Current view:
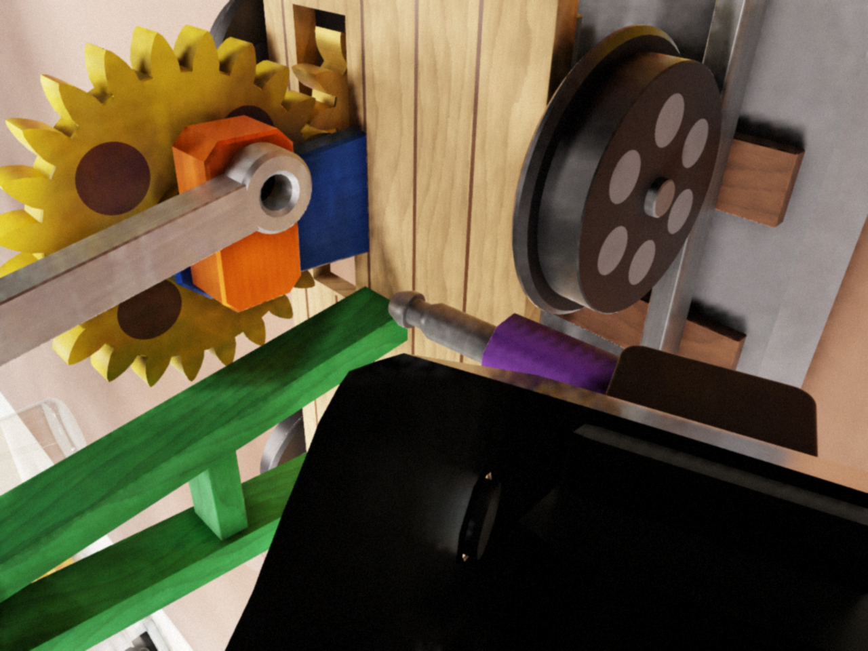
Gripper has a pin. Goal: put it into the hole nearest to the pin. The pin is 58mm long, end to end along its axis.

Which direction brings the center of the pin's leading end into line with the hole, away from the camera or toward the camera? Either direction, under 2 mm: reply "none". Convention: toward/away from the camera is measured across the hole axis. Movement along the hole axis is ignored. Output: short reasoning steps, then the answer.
Leading end at (395, 303), hole at (279, 194)
Gap along the axis ≈ 28.2 mm
Pushed straight in, it lands at (289, 245)
Its miss has a component of 32.0 px away from the camera
Scale that way ≈ 4.41 px/mm
Offset = 32.0 / 4.41 = 7.3 mm
So: toward

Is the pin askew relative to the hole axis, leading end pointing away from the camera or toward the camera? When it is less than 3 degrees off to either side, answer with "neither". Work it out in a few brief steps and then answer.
If it were straight, the pin would be seen about 51° from end-on
It's seen about 58° from end-on
Its rear end leans 58 - 51 = 7° away from the camera, so its leading end points toward the camera
So: toward

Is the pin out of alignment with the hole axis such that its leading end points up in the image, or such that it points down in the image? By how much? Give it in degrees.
3 degrees down

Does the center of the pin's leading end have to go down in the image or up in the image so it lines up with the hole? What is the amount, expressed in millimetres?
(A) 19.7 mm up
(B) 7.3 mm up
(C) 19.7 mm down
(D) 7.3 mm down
B

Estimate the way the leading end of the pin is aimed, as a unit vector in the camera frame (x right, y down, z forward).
[-0.80, -0.36, 0.47]

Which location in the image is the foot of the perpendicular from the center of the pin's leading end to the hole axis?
(390, 247)

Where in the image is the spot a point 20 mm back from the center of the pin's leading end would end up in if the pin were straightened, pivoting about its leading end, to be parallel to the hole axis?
(491, 355)
